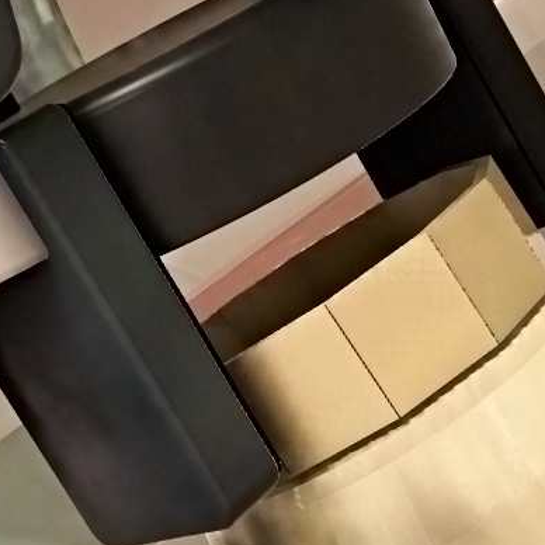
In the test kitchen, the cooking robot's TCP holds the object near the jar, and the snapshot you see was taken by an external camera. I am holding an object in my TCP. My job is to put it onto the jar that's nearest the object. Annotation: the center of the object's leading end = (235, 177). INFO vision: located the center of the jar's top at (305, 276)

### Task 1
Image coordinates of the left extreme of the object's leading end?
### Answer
(15, 296)
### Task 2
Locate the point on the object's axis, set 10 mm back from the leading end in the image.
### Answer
(186, 86)
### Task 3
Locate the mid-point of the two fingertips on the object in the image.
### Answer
(380, 377)
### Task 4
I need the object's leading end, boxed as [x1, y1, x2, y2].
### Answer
[17, 59, 459, 304]
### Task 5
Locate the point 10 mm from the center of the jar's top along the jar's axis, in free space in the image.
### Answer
(249, 192)
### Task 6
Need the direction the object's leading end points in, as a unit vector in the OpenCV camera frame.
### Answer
[0.47, 0.86, 0.21]
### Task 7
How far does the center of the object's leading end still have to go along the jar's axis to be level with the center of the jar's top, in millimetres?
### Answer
12 mm
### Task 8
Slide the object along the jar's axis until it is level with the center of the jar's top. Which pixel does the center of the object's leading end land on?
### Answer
(302, 277)
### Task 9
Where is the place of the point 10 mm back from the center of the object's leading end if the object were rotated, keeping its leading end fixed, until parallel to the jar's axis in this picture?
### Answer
(177, 91)
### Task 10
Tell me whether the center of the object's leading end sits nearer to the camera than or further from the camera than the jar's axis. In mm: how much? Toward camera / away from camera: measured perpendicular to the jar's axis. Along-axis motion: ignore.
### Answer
0 mm
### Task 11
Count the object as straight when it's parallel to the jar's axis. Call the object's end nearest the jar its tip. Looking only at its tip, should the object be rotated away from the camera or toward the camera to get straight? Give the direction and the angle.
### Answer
Toward the camera, 5°
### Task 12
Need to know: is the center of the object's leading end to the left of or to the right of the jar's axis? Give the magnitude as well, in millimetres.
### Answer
0 mm
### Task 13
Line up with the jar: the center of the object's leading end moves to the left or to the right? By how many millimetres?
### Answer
0 mm
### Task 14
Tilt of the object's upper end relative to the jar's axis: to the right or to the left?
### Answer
Right
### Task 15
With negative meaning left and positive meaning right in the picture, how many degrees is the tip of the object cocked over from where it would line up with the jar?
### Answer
-5°
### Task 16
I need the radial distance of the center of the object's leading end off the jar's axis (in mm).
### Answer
1
